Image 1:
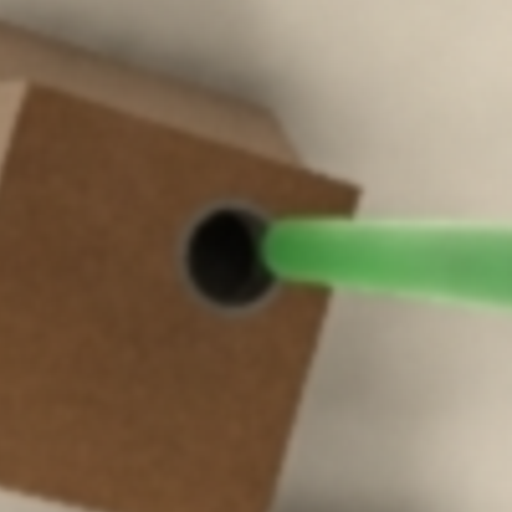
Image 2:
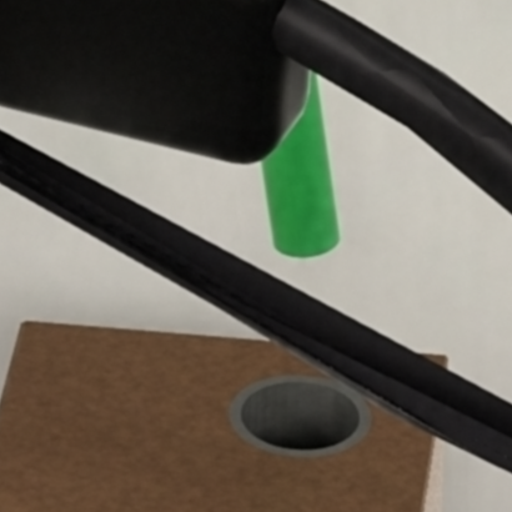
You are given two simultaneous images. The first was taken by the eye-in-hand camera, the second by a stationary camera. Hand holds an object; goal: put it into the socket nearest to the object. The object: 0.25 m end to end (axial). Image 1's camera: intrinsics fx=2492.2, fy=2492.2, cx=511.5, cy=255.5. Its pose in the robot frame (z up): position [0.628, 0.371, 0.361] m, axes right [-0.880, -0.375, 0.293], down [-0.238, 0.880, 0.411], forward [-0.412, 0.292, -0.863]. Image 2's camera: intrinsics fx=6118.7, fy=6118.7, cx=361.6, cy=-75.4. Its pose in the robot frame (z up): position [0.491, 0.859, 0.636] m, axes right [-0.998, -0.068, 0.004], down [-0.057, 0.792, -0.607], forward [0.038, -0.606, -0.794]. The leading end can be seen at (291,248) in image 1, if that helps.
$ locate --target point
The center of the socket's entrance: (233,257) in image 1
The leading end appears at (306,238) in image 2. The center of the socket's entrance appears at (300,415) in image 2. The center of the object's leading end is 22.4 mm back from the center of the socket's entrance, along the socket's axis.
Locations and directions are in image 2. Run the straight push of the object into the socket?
No. Tilt the object's rear end 7° right, pivoting on its leading end. Move the object 2.3 mm toward the camera. Then guide it straight in.
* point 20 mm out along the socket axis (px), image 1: (281,264)
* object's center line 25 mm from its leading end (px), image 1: (335,253)
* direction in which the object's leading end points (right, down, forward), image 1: [-0.29, -0.02, 0.96]
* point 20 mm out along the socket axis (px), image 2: (304,267)
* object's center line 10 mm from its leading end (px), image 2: (296,163)
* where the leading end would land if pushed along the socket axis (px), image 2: (301,404)
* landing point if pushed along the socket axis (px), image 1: (237,241)
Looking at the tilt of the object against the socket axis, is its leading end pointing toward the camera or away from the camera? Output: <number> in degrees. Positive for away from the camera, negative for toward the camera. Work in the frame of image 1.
7
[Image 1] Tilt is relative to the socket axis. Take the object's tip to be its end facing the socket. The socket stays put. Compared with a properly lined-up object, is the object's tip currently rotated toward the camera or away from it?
The tip is rotated 7° away from the camera.
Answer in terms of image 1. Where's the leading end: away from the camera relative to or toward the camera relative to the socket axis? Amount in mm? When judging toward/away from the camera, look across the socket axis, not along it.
0.2 mm away
